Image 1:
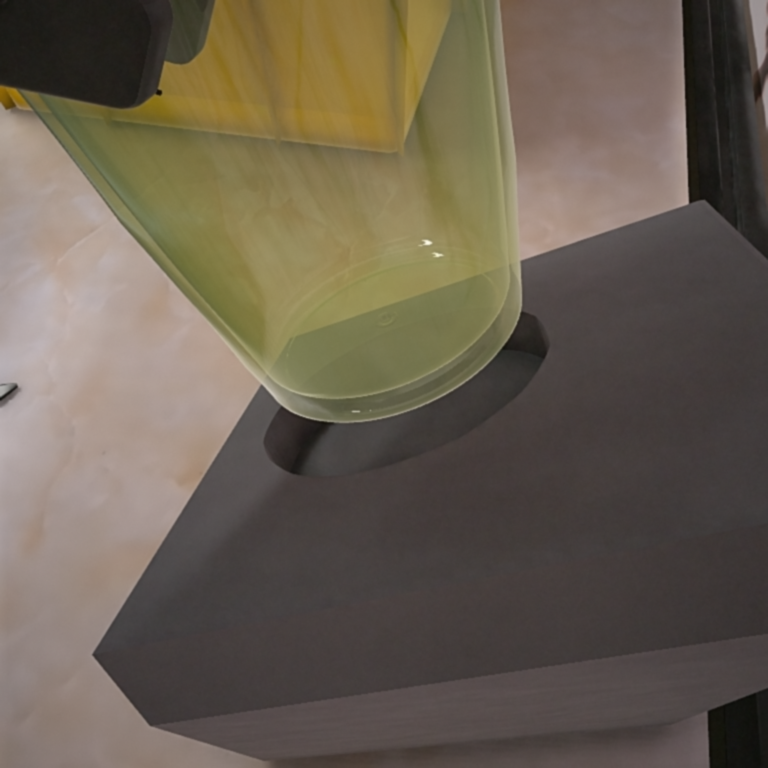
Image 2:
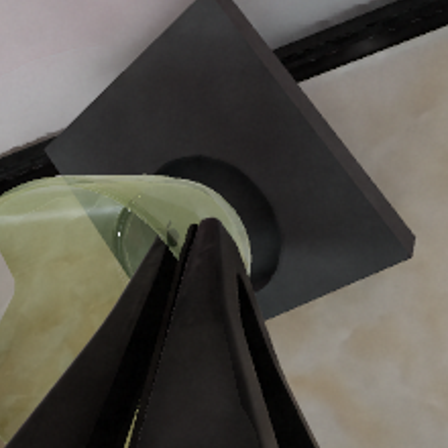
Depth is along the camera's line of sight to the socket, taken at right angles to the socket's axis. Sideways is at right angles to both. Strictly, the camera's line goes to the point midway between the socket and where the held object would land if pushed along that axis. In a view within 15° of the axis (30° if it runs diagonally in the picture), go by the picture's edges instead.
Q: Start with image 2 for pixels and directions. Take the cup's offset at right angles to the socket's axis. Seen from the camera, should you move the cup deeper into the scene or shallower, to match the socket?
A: Shallower
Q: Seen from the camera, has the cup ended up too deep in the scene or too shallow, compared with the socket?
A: Too deep
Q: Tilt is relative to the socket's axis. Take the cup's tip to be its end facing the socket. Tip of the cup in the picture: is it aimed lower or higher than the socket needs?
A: lower
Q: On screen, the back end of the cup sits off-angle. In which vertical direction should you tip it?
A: Down
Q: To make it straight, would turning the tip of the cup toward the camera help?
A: Yes
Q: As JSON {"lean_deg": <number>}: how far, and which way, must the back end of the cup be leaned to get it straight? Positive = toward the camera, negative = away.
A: {"lean_deg": -13.4}
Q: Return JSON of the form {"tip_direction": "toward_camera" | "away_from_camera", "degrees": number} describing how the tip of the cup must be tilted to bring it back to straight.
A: {"tip_direction": "toward_camera", "degrees": 13.4}
